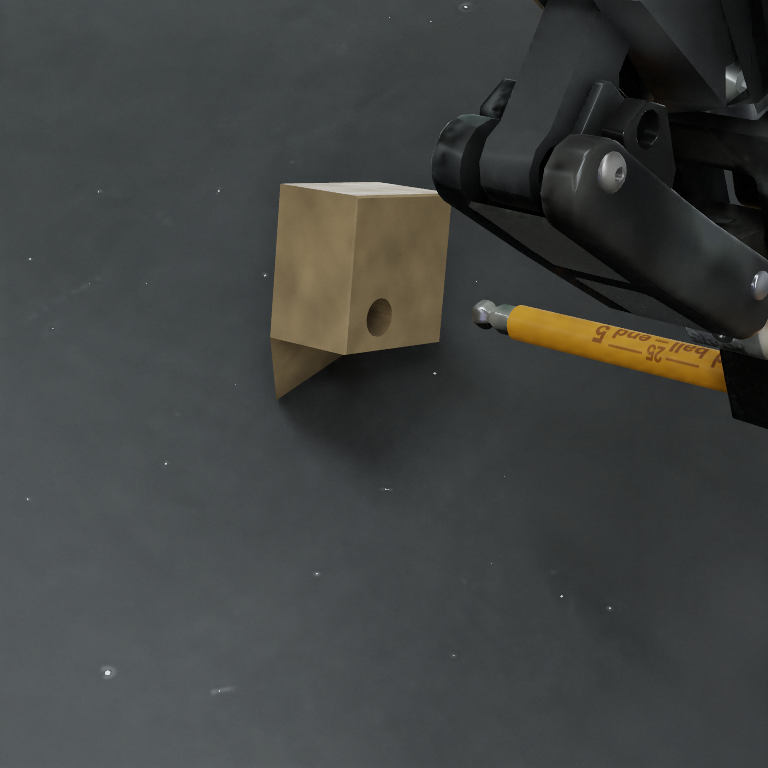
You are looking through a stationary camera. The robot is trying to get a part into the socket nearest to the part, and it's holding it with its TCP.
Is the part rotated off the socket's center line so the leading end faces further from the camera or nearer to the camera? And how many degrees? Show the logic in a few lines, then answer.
Leading end at (478, 312)
50 mm back along its center line: (663, 357)
If it were straight, that would be at (674, 352)
The difference has a component of 9.7 px nearer to the camera
At about 2.42 px/mm, that's 9.7 / 2.42 = 4.0 mm
Its back end leans asin(4.0 / 50) = 5° that way, so its leading end points further from the camera
So: 5 deg further

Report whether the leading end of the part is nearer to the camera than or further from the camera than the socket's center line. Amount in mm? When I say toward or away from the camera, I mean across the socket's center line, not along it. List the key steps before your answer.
Leading end at (478, 312), socket at (379, 317)
Gap along the axis ≈ 31.1 mm
Pushed straight in, it lands at (372, 291)
Its miss has a component of 12.4 px nearer to the camera
Scale that way ≈ 2.69 px/mm
Offset = 12.4 / 2.69 = 4.6 mm
So: 4.6 mm nearer
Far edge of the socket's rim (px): (391, 320)
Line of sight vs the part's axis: 50 deg
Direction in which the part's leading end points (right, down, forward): [-0.71, -0.21, 0.68]
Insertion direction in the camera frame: [-0.76, -0.19, 0.62]
